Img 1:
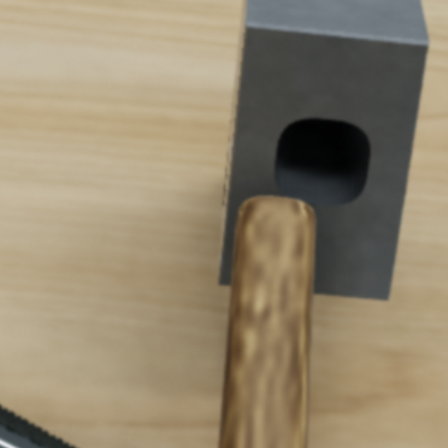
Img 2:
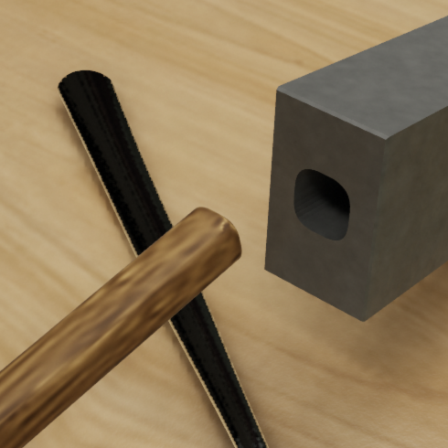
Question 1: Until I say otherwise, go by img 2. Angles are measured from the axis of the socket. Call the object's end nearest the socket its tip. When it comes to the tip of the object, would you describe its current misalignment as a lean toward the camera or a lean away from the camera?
Toward

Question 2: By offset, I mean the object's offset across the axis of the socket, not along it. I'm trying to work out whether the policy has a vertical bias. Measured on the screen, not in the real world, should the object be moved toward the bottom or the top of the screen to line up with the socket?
Bottom

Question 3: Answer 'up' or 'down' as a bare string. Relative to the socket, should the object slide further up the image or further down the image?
down

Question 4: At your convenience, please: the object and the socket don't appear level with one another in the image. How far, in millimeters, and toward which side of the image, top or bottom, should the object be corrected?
Toward the bottom, 3.4 mm

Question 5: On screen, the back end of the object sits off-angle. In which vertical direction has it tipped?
Down

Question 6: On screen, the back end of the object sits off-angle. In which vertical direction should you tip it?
Up

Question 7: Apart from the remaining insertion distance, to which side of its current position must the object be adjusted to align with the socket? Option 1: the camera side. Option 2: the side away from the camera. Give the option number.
1

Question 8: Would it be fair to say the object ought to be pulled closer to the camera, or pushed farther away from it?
pulled

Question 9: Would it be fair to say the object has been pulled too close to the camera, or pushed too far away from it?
pushed
